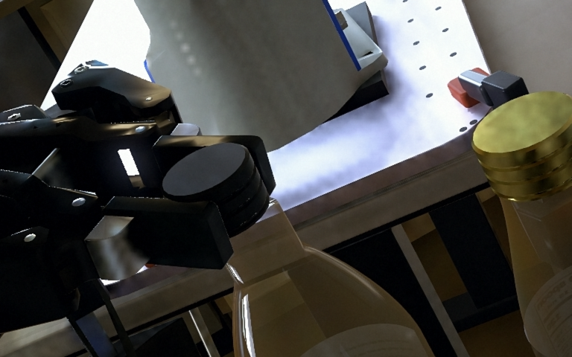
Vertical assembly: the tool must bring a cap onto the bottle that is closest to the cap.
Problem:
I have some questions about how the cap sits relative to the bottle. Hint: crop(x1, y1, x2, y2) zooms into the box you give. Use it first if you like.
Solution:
crop(120, 100, 310, 290)
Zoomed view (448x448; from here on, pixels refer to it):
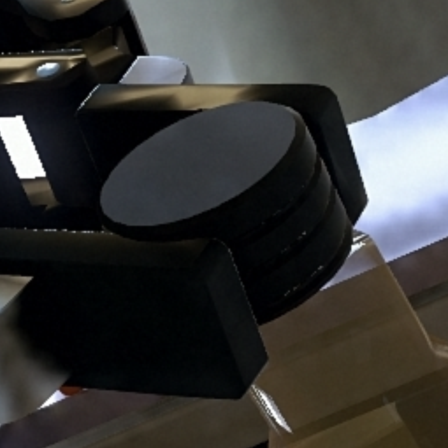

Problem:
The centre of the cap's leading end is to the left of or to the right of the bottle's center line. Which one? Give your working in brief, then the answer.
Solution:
Lower end at (251,270), bottle at (292,287)
Gap along the axis ≈ 4.6 mm
Pushed straight on, it lands at (267,297)
Its miss has a component of 26.7 px to the left
Scale that way ≈ 7.45 px/mm
Offset = 26.7 / 7.45 = 3.6 mm
Answer: Left

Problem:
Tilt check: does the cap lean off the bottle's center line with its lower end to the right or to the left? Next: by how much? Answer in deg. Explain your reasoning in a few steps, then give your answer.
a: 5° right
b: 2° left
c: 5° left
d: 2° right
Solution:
Lower end at (251,270)
10 mm back along its center line: (222,211)
If it were straight, that would be at (215,212)
The difference has a component of 5.8 px to the right
At about 7.59 px/mm, that's 5.8 / 7.59 = 0.8 mm
Its top leans asin(0.8 / 10) = 5° that way, so its lower end points to the left
Answer: c

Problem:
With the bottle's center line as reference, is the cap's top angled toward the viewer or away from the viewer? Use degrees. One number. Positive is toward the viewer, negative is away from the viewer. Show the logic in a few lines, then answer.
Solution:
If it were straight, the cap would be seen about 64° from end-on
It's seen about 61° from end-on
Its top leans 64 - 61 = 3° toward the viewer, so its lower end points away from the viewer
Answer: +3

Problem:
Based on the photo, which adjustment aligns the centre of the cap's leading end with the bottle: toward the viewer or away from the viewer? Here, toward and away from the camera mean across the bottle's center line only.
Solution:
Toward

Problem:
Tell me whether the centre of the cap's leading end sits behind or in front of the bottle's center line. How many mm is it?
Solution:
1.5 mm behind
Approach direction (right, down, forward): [0.44, 0.79, 0.43]
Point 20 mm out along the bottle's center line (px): (222,170)
